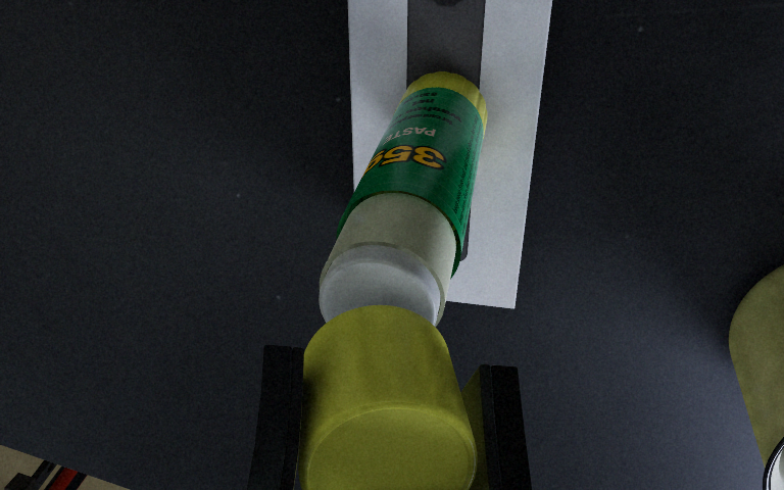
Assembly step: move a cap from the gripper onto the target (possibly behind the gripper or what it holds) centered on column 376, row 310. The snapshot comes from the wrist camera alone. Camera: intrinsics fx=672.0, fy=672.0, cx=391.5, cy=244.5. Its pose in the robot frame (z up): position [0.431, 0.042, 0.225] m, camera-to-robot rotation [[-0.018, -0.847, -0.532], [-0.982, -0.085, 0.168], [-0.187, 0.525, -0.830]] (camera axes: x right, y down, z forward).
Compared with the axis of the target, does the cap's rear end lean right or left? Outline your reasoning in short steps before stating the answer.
Leading end at (376, 368)
20 mm back along its center line: (384, 435)
If it were straight, that would be at (353, 444)
The difference has a component of 27.3 px right
At about 5.62 px/mm, that's 27.3 / 5.62 = 4.9 mm
Its rear end leans asin(4.9 / 20) = 14° that way, so its leading end points left
Final answer: right
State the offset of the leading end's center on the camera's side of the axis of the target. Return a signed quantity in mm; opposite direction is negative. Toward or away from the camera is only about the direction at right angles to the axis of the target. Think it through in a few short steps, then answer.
Leading end at (376, 368), target at (376, 310)
Gap along the axis ≈ 6.5 mm
Pushed straight on, it lands at (382, 347)
Its miss has a component of 33.8 px farther from the camera
Scale that way ≈ 3.65 px/mm
Offset = 33.8 / 3.65 = 9.3 mm
Final answer: -9.3
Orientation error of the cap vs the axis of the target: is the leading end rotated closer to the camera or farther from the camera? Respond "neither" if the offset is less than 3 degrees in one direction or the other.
farther
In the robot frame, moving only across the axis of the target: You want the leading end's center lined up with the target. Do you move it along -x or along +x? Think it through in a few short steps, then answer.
Move right ≈ -3.7 mm, along [-0.27, -0.96, 0.00]
Move farther from the camera ≈ -9.2 mm, along [-0.96, 0.27, 0.00]
x: -3.7 × -0.27 + -9.2 × -0.96 = 9.8 mm
Final answer: +x
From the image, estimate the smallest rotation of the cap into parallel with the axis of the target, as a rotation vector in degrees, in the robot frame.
[-16, -7, 0]
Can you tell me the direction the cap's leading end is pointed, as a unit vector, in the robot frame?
[-0.11, 0.28, -0.95]
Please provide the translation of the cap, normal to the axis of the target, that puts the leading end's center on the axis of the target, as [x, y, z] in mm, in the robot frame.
[9.9, 1.1, 0.0]
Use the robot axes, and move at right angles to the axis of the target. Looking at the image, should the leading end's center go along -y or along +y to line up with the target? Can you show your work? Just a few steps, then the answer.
Move right ≈ -3.7 mm, along [-0.27, -0.96, 0.00]
Move farther from the camera ≈ -9.2 mm, along [-0.96, 0.27, 0.00]
y: -3.7 × -0.96 + -9.2 × 0.27 = 1.1 mm
Final answer: +y
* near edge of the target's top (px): (391, 262)
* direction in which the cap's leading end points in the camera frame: [-0.10, -0.43, 0.90]
